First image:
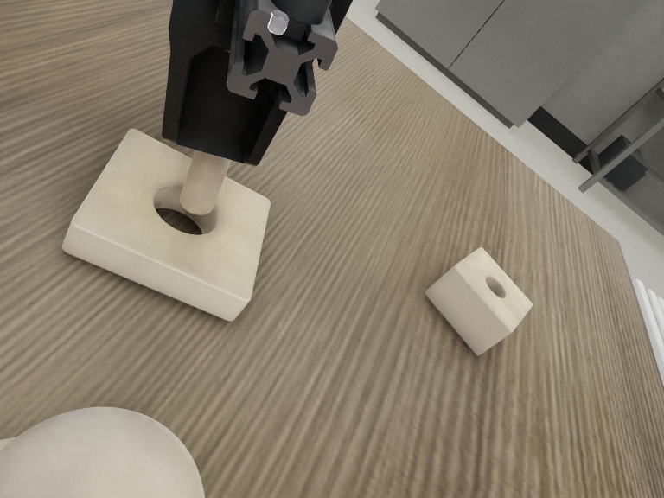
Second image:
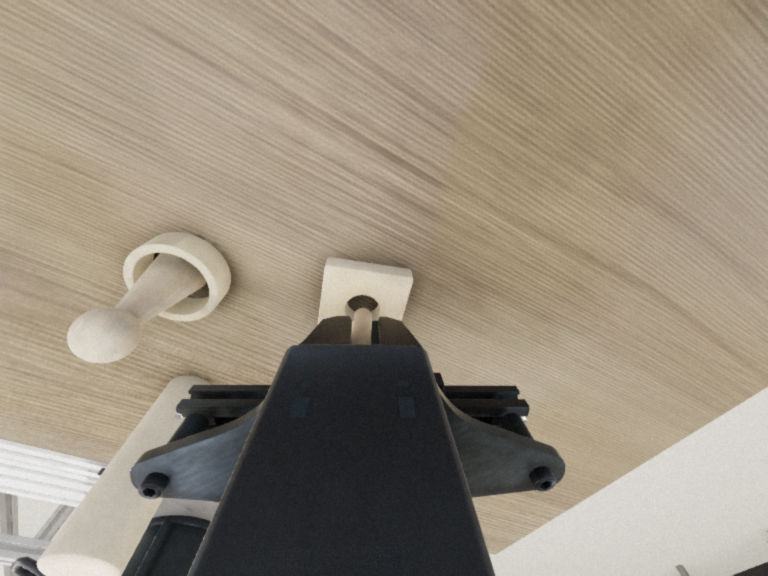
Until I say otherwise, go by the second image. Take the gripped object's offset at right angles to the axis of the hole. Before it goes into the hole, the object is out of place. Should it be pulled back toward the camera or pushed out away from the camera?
Pulled back
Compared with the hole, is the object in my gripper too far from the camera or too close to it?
It's too far from the camera.
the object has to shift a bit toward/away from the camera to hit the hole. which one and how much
toward, 2 mm
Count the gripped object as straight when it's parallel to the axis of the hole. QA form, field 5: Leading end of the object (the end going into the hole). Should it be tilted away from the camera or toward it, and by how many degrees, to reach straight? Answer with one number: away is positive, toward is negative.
-8°
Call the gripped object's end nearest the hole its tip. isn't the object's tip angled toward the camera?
no
